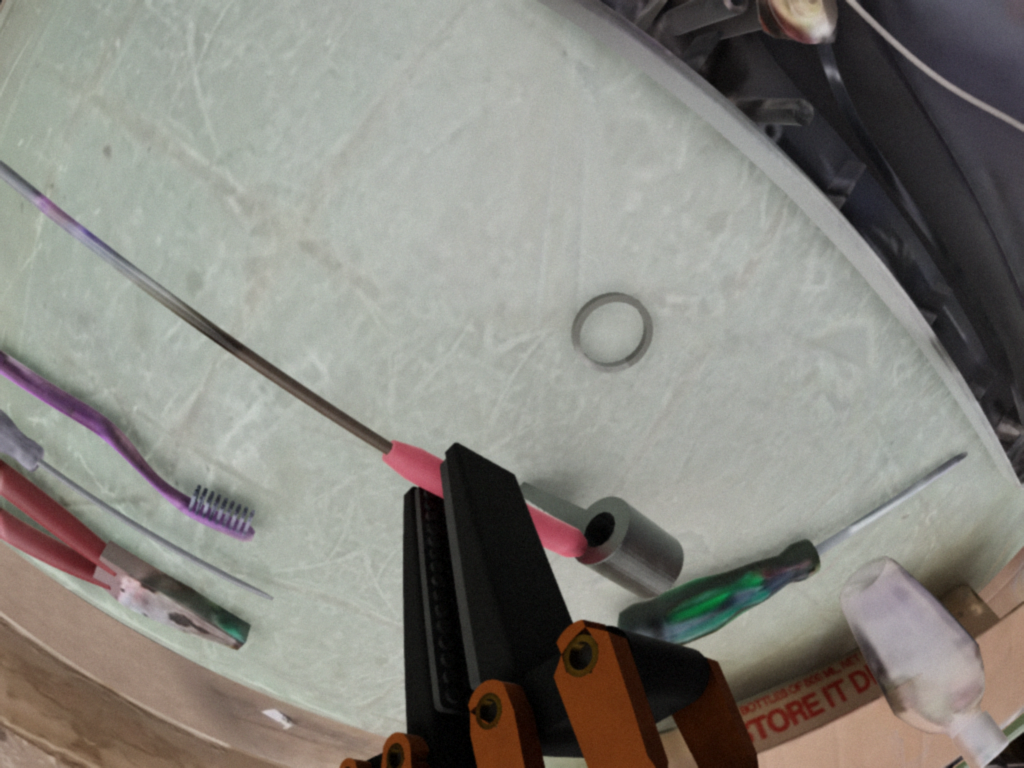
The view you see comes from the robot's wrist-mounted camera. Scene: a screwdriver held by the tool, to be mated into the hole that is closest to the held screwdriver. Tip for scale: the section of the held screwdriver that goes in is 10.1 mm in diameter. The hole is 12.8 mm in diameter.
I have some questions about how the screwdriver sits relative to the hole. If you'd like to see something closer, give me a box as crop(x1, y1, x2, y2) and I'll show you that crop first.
crop(520, 500, 640, 620)
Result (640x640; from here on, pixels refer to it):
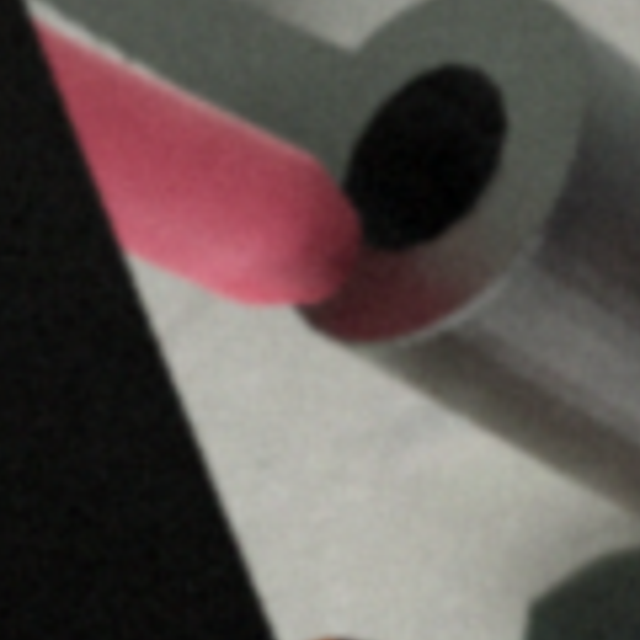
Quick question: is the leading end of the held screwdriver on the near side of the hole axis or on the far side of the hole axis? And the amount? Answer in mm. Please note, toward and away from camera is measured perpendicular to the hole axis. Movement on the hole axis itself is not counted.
far side, 2.3 mm
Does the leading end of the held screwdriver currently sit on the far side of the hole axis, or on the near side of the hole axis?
far side
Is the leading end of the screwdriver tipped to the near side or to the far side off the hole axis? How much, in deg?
far side, 5°
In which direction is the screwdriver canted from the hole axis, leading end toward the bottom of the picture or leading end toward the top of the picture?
up
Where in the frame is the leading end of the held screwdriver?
(316, 250)
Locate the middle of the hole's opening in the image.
(423, 157)
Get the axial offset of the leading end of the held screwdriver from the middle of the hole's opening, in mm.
1.0 mm
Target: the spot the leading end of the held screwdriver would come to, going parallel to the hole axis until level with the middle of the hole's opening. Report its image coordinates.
(327, 257)
